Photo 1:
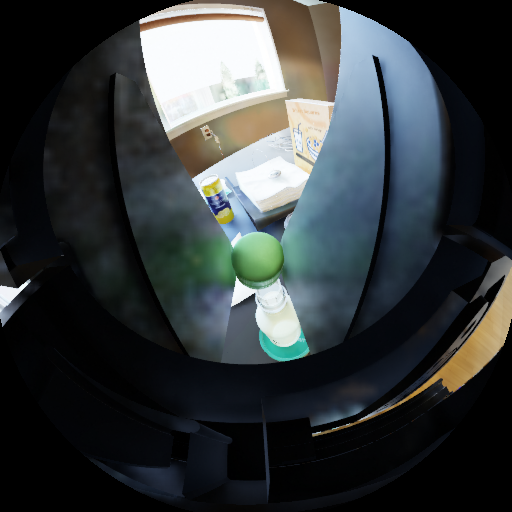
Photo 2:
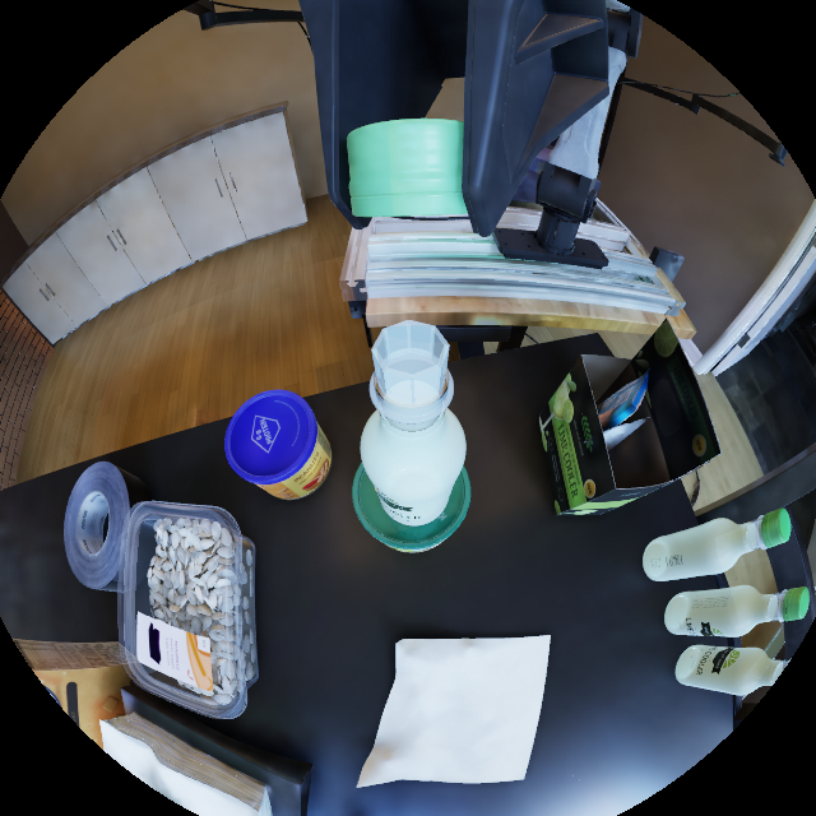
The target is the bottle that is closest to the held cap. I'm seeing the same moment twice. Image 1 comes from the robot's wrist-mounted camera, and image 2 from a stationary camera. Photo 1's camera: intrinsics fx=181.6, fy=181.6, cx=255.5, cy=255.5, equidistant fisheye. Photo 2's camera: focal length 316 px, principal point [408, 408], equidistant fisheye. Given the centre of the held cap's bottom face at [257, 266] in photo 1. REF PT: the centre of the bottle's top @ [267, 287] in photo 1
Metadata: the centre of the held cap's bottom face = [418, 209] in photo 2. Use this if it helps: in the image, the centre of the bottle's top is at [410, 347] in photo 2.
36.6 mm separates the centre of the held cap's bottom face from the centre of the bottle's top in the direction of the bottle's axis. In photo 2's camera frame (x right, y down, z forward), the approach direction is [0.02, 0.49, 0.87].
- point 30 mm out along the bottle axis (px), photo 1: [259, 264]
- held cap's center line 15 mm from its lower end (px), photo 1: [257, 256]
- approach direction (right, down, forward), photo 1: [0.22, 0.58, 0.78]
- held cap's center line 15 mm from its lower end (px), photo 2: [414, 136]
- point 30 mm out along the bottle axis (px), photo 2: [407, 249]
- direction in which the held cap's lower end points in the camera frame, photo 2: [0.05, 0.75, 0.66]
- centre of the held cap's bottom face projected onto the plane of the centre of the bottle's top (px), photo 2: [418, 332]
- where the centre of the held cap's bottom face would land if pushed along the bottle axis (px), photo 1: [268, 294]
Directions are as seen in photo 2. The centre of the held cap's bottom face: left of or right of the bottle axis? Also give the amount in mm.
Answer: right, 2 mm
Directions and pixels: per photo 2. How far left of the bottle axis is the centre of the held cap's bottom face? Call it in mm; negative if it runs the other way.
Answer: -2
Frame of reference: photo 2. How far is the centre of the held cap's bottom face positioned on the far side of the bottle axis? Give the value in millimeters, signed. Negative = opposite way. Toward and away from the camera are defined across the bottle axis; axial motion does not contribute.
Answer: 5
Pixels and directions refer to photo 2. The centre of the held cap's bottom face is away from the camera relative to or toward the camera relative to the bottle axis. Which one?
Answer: away
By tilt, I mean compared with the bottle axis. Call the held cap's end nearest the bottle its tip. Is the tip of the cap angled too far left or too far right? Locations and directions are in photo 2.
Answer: Too far right
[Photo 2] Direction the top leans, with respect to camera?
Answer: Away from the camera.
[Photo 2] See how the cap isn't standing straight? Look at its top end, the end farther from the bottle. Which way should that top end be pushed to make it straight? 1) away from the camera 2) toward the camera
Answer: 2
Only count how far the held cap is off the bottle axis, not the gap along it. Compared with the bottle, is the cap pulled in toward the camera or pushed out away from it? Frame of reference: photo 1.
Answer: Pulled in
